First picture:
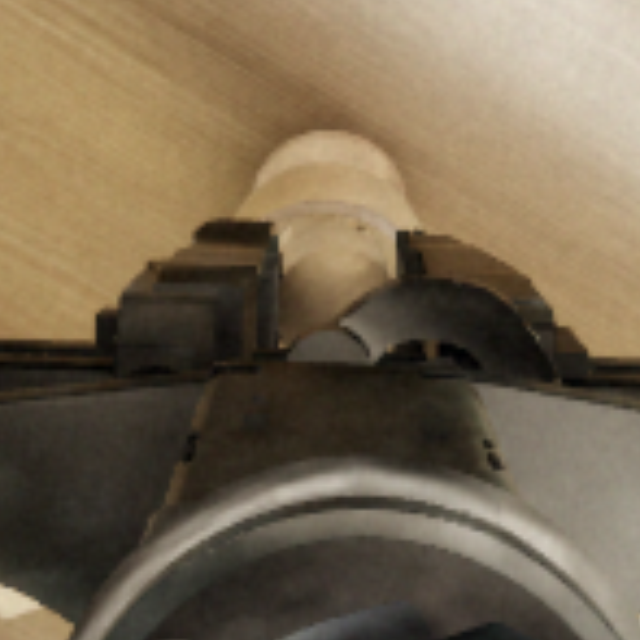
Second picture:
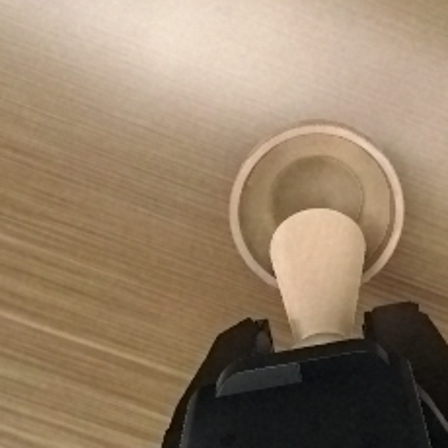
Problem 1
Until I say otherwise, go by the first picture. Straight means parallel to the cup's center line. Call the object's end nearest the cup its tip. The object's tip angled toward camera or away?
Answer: away

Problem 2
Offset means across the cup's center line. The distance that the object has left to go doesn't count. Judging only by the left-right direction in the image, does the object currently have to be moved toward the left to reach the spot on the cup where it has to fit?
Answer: Yes

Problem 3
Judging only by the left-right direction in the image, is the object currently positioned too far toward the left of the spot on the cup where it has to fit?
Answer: No

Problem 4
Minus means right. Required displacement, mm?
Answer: 1.1 mm

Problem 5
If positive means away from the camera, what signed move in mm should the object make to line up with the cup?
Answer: +8.8 mm

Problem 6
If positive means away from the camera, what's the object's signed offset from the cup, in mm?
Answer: -8.8 mm
